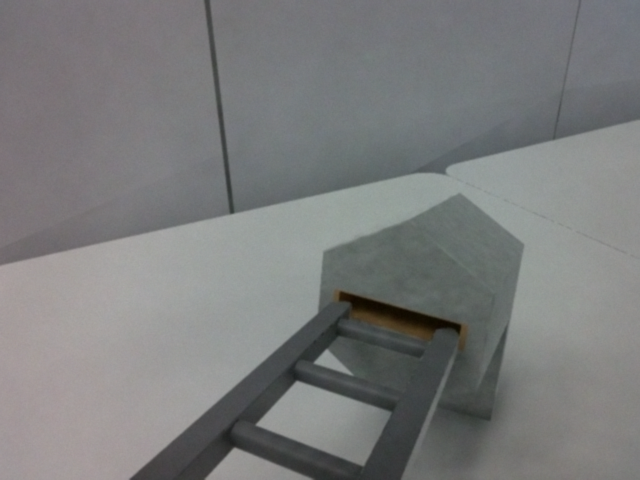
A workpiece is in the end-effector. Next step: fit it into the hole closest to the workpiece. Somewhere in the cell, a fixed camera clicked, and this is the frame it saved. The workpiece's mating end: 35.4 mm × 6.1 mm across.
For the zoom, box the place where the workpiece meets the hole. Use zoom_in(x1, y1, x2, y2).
zoom_in(170, 100, 550, 480)
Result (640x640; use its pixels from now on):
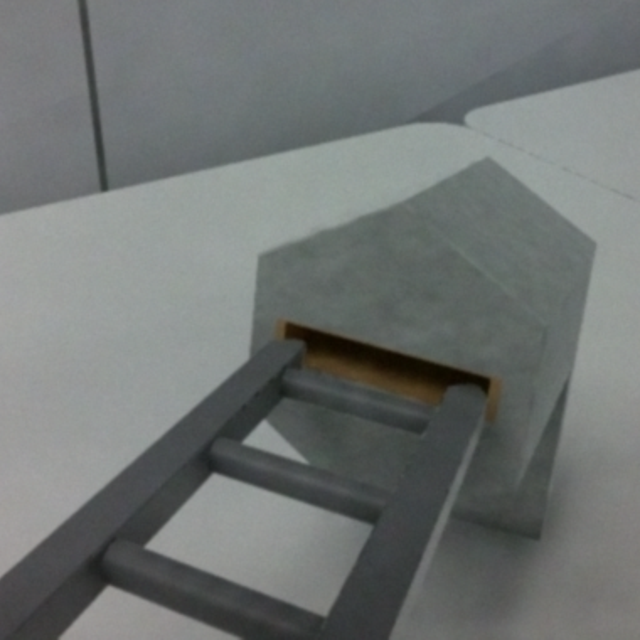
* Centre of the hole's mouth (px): [380, 367]
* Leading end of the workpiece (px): [383, 367]
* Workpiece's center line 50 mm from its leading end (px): [260, 532]
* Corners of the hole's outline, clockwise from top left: [285, 321], [491, 378], [484, 418], [282, 357]
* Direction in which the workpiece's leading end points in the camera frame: [0.41, -0.23, 0.88]
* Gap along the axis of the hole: 0.0028 m
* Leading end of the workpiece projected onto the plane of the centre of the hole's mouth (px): [389, 361]
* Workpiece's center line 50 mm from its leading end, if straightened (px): [232, 516]
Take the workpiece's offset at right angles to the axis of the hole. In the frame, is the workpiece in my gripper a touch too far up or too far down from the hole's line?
up
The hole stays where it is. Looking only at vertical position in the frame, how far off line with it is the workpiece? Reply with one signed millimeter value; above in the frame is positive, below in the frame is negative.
+1.4 mm
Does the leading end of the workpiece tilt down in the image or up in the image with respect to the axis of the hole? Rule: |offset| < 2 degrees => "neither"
neither
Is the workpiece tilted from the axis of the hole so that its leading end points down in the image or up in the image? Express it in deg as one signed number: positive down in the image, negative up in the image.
-1
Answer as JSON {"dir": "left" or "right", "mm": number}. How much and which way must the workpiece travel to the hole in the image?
{"dir": "left", "mm": 1.6}
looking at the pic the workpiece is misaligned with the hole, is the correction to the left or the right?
to the left
